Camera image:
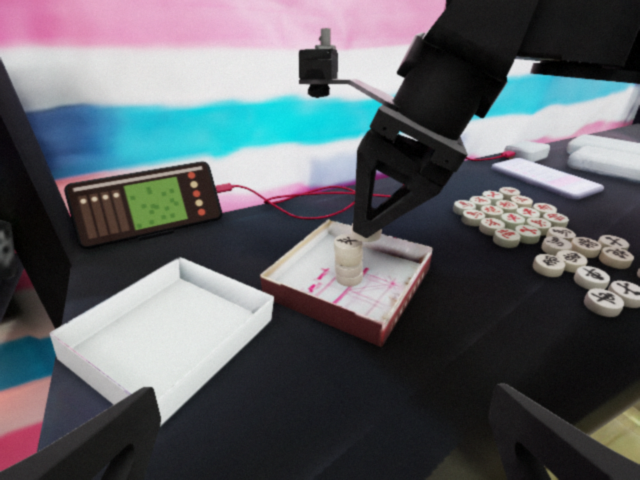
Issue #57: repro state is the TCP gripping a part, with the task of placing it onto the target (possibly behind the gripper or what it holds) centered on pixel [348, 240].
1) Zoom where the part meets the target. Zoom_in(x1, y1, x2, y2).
zoom_in(310, 180, 430, 300)
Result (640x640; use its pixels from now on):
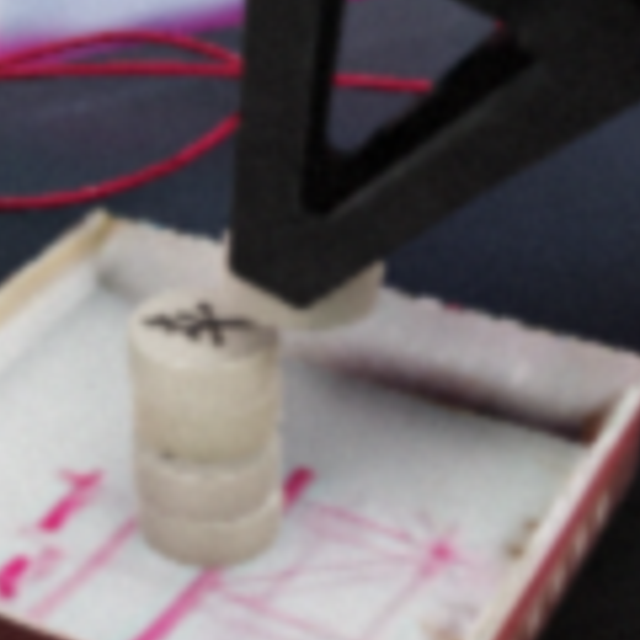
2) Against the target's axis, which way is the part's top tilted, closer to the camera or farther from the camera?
farther
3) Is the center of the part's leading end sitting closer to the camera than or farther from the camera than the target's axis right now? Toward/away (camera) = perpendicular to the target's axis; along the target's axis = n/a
closer
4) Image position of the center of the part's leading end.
[298, 298]
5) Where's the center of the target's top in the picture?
[203, 324]
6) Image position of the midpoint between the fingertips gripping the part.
[279, 256]
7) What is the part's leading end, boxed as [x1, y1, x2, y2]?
[219, 266, 377, 332]
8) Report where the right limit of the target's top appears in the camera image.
[280, 327]
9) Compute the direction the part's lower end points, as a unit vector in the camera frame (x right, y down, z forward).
[-0.01, 0.90, 0.43]
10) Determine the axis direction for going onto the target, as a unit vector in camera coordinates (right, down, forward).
[0.02, 0.85, 0.53]
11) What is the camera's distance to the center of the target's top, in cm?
33.8 cm
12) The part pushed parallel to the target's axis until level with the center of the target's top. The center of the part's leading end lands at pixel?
[296, 338]
